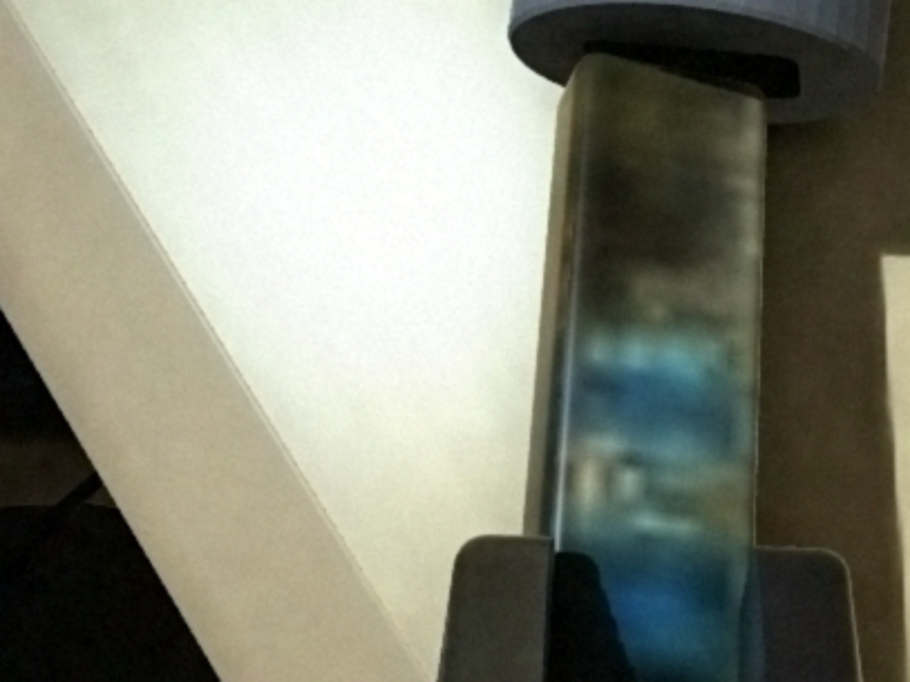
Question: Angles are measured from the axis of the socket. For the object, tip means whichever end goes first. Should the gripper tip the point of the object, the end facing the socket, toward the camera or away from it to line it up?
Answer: Toward the camera

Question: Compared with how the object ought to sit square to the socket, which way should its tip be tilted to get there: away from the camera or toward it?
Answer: Toward it

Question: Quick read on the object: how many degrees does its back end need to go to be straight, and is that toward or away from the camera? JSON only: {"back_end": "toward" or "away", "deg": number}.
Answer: {"back_end": "away", "deg": 13}

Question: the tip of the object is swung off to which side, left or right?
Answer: left

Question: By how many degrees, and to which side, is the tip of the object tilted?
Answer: 4° to the left

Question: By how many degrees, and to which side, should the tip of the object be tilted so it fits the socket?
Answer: 4° to the right

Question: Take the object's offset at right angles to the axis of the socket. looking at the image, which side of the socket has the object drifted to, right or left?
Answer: left

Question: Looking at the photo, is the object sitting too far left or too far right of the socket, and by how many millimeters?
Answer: Too far left, 2.8 mm

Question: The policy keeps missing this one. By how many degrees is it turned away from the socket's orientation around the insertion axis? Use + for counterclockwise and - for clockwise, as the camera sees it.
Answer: -23°
